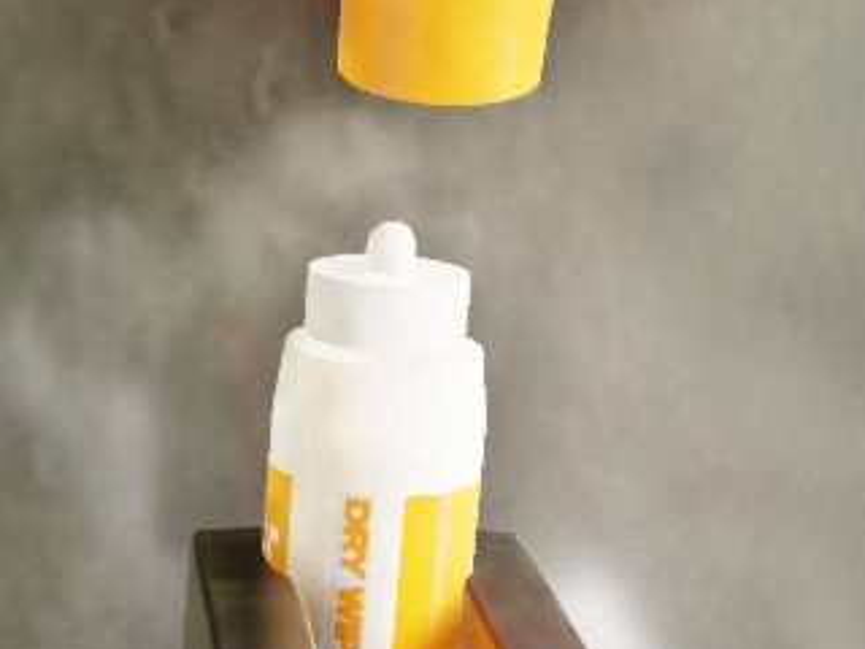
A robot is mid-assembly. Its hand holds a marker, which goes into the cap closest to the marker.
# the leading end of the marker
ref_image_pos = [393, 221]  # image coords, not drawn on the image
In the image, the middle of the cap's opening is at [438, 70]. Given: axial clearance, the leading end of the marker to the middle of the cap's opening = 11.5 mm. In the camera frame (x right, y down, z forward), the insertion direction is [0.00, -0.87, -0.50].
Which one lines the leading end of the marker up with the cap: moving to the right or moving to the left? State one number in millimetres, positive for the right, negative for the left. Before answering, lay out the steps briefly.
Leading end at [393, 221], cap at [438, 70]
Gap along the axis ≈ 11.5 mm
Pushed straight in, it lands at [406, 82]
Its miss has a component of 29.8 px to the left
Scale that way ≈ 13.26 px/mm
Offset = 29.8 / 13.26 = 2.2 mm
=> 2.2
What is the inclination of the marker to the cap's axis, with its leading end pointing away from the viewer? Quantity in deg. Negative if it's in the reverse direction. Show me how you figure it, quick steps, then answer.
Leading end at [393, 221]
30 mm back along its center line: [364, 577]
If it were straight, that would be at [362, 540]
The difference has a component of 44.5 px toward the viewer
At about 6.44 px/mm, that's 44.5 / 6.44 = 6.9 mm
Its tail end leans asin(6.9 / 30) = 13° that way, so its leading end points away from the viewer
=> 13
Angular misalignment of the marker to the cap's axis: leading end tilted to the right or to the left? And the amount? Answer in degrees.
left, 1 degree
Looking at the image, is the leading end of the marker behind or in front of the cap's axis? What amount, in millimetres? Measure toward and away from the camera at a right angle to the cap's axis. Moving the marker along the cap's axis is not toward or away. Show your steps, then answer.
Leading end at [393, 221], cap at [438, 70]
Gap along the axis ≈ 11.5 mm
Pushed straight in, it lands at [406, 82]
Its miss has a component of 14.5 px toward the viewer
Scale that way ≈ 4.36 px/mm
Offset = 14.5 / 4.36 = 3.3 mm
=> in front, 3.3 mm
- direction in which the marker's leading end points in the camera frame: [0.03, -0.96, -0.29]
